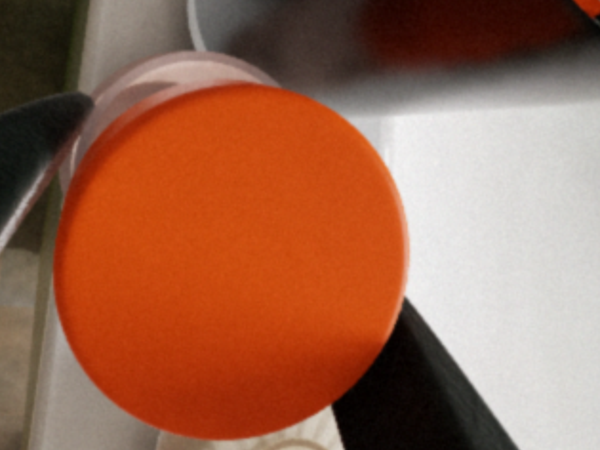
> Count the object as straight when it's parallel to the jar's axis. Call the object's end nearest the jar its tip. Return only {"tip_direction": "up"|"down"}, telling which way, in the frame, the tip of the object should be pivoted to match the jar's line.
{"tip_direction": "down"}

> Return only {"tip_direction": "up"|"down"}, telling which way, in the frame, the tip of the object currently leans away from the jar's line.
{"tip_direction": "up"}

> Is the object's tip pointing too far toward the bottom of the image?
No

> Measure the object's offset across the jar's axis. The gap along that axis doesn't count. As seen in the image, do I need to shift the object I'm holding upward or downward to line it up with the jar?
upward

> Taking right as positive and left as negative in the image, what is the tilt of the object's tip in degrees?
4°

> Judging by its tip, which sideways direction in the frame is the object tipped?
Right

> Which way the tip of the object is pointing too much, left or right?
It points too much to the right.
